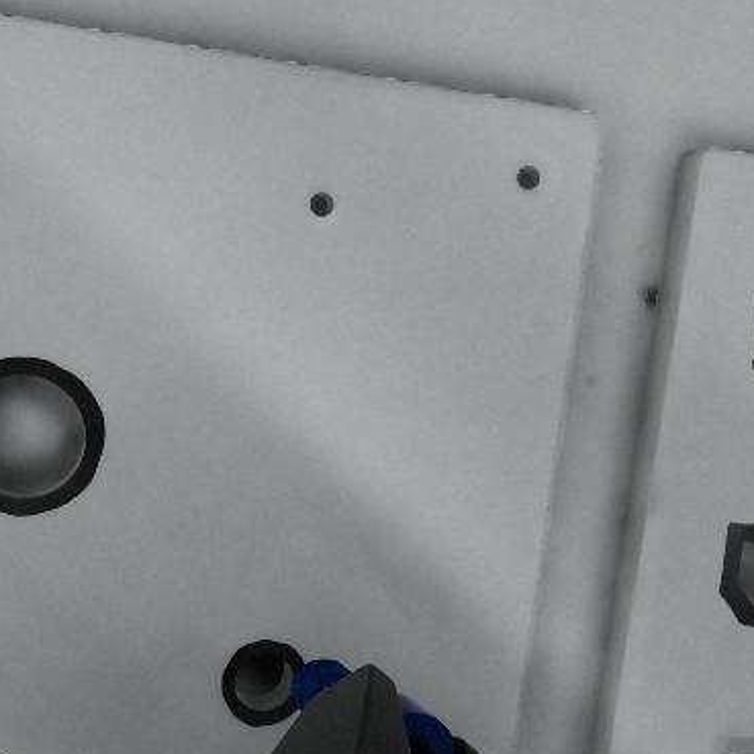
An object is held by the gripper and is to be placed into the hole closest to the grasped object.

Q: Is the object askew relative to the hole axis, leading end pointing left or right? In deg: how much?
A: Hard to tell from this view: probably between 25° left and 5° right. I'd look again from closer, or from another side.
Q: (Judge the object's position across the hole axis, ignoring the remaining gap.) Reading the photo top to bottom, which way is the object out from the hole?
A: Toward the top
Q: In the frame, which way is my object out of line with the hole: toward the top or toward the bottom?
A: top
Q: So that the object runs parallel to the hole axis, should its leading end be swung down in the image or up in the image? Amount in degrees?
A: Hard to tell from this view: probably between 10° up and 20° down. A closer look or another angle would help.
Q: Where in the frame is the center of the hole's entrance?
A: [264, 683]
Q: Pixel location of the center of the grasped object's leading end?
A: [319, 686]
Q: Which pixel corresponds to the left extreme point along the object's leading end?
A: [290, 689]
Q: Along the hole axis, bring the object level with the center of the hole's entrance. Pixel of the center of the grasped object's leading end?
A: [297, 656]
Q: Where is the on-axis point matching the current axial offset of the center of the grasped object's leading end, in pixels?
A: [284, 715]
